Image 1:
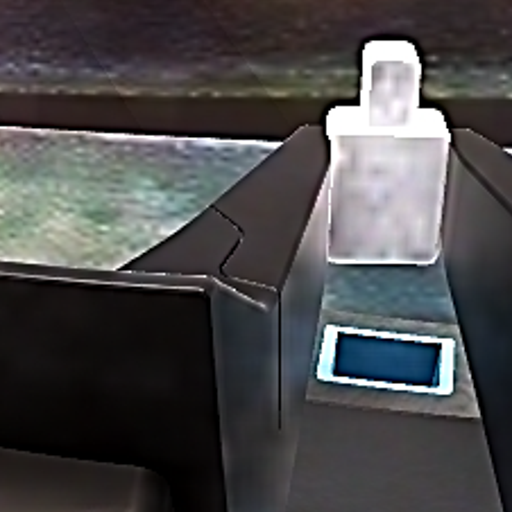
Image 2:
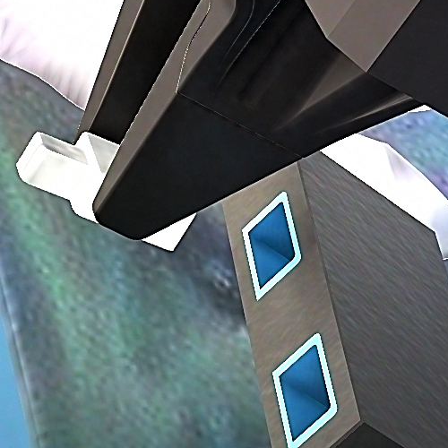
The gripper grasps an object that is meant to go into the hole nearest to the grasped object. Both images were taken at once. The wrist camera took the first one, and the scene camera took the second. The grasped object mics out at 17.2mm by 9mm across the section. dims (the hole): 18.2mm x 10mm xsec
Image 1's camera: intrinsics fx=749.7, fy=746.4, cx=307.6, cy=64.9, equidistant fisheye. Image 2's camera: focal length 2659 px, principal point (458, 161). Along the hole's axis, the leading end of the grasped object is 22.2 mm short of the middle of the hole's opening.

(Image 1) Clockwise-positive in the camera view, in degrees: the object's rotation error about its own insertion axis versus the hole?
-7°
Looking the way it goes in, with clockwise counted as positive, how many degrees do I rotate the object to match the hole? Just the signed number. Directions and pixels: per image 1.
+7
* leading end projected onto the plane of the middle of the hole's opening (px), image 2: (262, 266)
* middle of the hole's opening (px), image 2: (271, 244)
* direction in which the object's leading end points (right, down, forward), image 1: [-0.02, 0.95, 0.30]
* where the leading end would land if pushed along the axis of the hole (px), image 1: (367, 343)
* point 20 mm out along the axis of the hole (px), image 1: (400, 277)
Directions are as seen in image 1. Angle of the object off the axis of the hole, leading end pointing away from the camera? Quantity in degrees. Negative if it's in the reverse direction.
-11
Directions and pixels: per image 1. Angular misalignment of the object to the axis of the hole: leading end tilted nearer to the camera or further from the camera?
nearer
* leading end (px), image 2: (177, 209)
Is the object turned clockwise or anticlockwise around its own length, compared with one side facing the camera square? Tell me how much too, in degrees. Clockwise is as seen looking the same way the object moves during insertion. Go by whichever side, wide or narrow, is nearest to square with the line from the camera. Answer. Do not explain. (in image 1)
anticlockwise, 5 degrees
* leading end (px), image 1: (379, 250)
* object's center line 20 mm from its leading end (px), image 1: (387, 129)
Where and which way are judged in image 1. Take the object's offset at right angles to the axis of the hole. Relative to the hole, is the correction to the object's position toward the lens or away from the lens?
Toward the lens
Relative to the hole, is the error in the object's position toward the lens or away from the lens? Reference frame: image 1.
Away from the lens
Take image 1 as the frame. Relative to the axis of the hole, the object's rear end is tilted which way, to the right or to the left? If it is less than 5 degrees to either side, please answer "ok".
ok
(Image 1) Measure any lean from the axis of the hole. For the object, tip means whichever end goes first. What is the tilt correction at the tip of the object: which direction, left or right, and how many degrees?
Left, 3°
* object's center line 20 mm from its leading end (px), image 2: (86, 173)
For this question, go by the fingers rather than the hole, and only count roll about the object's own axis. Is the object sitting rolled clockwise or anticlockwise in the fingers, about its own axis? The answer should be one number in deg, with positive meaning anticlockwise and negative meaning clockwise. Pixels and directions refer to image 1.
-1
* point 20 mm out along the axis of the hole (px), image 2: (195, 193)
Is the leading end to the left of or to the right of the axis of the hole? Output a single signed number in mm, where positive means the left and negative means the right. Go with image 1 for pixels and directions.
3.8
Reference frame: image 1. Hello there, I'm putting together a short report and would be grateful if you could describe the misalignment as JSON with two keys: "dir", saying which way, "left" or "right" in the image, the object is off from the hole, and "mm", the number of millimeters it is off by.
{"dir": "left", "mm": 3.8}
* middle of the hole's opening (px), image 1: (387, 359)
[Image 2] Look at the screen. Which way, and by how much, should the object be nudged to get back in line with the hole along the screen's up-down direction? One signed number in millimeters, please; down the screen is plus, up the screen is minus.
-4.4 mm
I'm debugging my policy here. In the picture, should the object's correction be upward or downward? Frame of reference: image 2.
Upward
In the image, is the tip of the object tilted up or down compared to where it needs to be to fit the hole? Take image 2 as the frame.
up
